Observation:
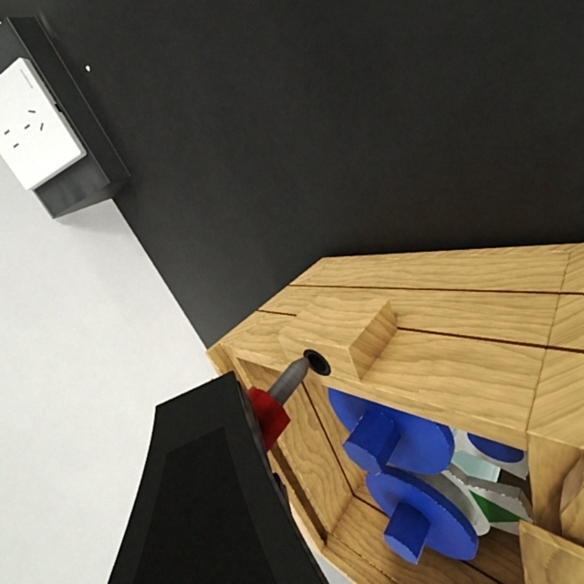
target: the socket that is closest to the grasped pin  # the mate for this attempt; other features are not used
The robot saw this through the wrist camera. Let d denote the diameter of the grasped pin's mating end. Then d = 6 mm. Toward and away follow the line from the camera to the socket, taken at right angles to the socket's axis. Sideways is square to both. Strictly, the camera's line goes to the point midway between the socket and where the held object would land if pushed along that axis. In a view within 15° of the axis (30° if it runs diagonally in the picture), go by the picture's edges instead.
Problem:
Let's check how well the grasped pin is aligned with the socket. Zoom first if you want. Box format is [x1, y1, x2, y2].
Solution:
[210, 310, 340, 440]
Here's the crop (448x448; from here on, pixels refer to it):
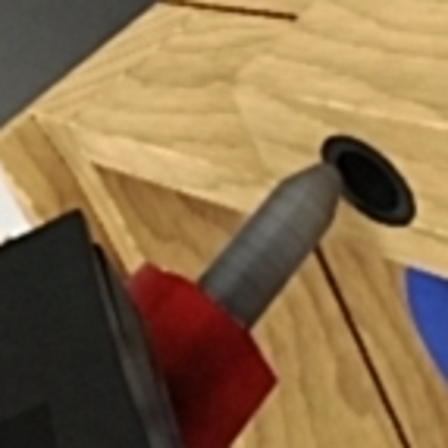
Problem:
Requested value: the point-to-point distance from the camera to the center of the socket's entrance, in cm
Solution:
10.3 cm
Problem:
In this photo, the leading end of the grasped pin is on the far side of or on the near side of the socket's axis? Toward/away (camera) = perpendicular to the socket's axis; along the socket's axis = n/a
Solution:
Near side
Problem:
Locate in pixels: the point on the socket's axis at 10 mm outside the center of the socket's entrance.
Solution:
[301, 256]
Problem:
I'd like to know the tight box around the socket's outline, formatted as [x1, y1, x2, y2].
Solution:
[336, 150, 399, 212]
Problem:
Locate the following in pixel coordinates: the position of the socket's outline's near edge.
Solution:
[381, 166]
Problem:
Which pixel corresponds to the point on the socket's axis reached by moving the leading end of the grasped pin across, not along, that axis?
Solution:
[347, 203]
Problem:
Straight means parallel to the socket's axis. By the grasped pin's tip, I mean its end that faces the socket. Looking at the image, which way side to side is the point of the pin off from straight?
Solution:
Left
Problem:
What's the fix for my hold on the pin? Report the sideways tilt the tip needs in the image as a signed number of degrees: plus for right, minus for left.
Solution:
3°
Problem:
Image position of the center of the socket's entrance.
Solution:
[367, 181]
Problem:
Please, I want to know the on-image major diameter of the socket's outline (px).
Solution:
78 px
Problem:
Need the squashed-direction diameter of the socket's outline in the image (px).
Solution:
38 px
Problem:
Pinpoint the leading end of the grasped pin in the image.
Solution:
[331, 171]
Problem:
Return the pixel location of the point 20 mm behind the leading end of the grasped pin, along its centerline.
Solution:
[189, 347]
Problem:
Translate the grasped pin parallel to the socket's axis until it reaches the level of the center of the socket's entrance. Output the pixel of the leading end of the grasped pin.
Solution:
[351, 149]
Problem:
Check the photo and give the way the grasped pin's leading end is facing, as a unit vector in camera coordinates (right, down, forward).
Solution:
[0.59, -0.58, 0.56]
